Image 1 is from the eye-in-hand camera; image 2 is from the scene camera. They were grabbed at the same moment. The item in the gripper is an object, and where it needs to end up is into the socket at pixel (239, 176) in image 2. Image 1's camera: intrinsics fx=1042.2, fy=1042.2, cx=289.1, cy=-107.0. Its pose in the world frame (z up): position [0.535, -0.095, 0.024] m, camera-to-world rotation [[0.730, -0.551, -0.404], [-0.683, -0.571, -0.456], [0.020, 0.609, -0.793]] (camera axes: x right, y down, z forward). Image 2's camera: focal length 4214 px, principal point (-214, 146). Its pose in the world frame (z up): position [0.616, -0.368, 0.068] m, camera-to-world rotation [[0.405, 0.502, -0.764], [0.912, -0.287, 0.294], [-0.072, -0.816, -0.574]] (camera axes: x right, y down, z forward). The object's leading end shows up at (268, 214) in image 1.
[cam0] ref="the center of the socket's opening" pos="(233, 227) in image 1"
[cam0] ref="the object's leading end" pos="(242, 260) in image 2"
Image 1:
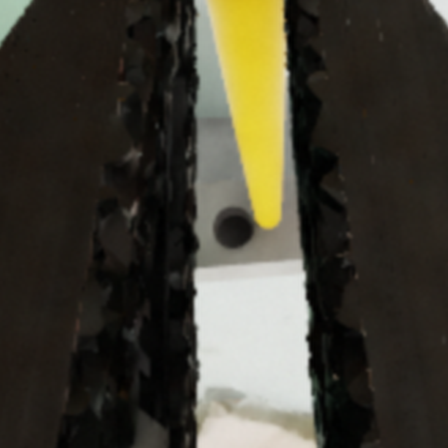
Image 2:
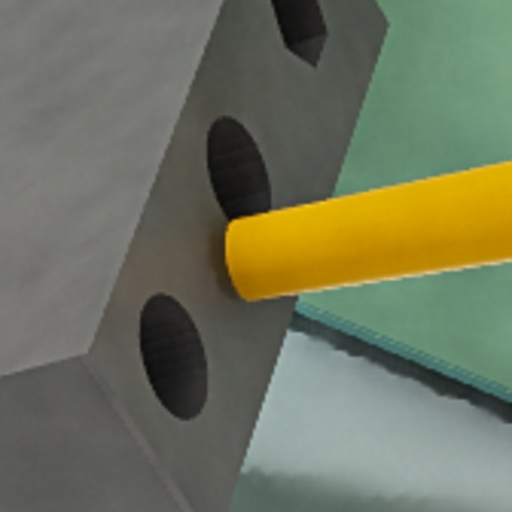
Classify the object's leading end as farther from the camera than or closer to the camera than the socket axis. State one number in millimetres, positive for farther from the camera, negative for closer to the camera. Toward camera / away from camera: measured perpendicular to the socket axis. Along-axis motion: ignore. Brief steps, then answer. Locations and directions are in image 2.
Leading end at (242, 260), socket at (239, 176)
Gap along the axis ≈ 1.4 mm
Pushed straight in, it lands at (227, 264)
Its miss has a component of 35.5 px closer to the camera
Scale that way ≈ 6.05 px/mm
Offset = 35.5 / 6.05 = 5.9 mm
=> -5.9

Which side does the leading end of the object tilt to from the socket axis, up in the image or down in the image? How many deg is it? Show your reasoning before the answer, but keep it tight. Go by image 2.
Leading end at (242, 260)
10 mm back along its center line: (365, 238)
If it were straight, that would be at (358, 228)
The difference has a component of 11.3 px down in the image
At about 13.47 px/mm, that's 11.3 / 13.47 = 0.8 mm
Its tail end leans asin(0.8 / 10) = 5° that way, so its leading end points up in the image
=> Up, 5°
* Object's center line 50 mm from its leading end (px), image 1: (261, 148)
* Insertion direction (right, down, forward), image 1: [-0.02, 0.42, 0.91]
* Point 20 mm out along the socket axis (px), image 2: (470, 109)
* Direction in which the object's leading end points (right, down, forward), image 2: [-0.86, 0.18, 0.48]
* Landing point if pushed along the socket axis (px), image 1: (268, 215)

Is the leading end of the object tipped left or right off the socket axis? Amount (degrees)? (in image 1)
Right, 1°
